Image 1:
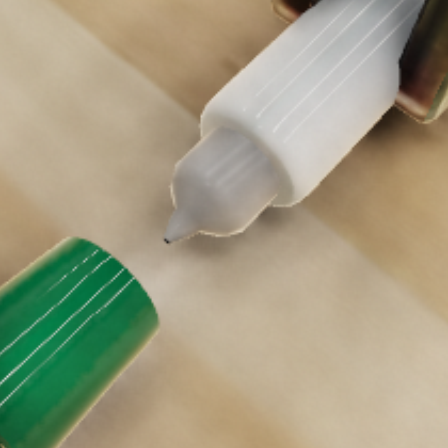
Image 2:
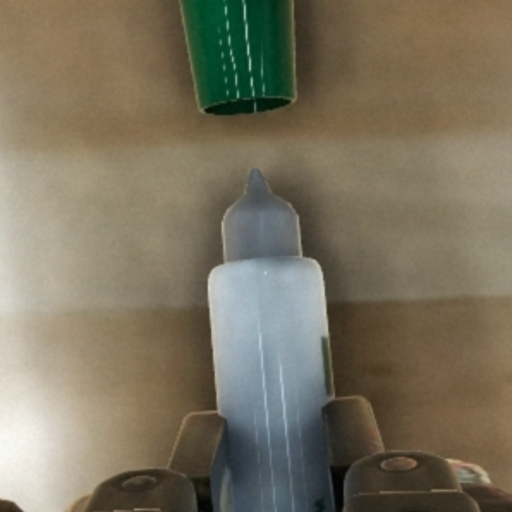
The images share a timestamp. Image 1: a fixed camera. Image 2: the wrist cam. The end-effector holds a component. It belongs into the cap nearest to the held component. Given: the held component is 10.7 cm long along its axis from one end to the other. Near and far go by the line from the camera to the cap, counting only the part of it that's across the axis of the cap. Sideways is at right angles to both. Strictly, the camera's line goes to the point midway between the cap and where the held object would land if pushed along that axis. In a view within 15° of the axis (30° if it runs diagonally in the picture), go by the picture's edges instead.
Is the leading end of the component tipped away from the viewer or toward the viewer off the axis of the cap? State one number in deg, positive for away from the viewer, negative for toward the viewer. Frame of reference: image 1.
6
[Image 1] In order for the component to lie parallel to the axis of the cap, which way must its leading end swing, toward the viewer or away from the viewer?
Toward
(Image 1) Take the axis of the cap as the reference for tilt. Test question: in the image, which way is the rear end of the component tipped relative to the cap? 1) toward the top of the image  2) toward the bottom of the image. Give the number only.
1
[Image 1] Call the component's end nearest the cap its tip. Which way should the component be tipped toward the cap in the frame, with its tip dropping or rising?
rising
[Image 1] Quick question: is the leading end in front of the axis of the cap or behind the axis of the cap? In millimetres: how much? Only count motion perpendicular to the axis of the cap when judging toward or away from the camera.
Behind, 1.7 mm
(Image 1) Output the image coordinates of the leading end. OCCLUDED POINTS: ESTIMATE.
[166, 241]
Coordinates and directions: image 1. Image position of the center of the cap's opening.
[111, 286]
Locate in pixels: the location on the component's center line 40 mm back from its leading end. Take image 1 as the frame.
[359, 48]
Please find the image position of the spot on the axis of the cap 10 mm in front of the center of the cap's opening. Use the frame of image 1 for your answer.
[170, 232]
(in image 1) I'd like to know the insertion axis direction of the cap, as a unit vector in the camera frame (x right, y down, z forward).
[-0.59, 0.63, -0.51]
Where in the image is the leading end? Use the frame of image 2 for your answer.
[255, 169]
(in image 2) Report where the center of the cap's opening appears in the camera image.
[247, 106]
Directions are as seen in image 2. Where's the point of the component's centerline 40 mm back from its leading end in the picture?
[278, 429]
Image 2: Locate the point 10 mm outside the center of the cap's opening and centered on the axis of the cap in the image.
[254, 170]
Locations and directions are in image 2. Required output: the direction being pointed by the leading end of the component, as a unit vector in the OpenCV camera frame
[-0.08, -0.98, 0.16]
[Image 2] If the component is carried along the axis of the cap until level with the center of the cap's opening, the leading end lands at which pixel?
[249, 107]
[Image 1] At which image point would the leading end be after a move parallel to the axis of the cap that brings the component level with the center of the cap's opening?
[111, 292]
